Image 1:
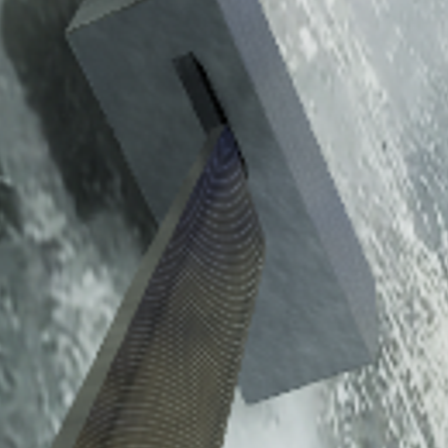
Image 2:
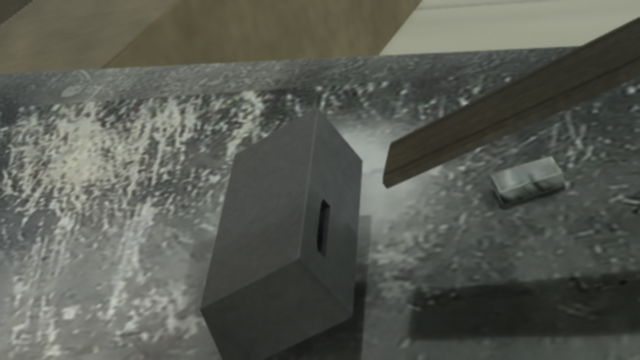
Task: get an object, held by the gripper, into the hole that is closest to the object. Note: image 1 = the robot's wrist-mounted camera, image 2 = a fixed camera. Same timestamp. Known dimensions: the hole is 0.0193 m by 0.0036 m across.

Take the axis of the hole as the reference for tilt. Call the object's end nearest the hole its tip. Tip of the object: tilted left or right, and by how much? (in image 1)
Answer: Right by 2°

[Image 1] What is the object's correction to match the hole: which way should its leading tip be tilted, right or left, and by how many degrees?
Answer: Left, 2 degrees

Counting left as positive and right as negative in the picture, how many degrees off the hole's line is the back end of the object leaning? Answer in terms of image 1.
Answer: 2°

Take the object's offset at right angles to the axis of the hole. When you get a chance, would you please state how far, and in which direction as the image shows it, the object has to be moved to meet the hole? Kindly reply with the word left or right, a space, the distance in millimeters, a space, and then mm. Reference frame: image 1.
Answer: left 5.8 mm

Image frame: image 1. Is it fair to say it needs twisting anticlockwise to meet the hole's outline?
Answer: Yes

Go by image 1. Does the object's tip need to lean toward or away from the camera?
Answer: It needs to lean toward the camera.

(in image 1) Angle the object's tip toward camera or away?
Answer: toward

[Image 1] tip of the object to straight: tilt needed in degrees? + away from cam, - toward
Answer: -2°
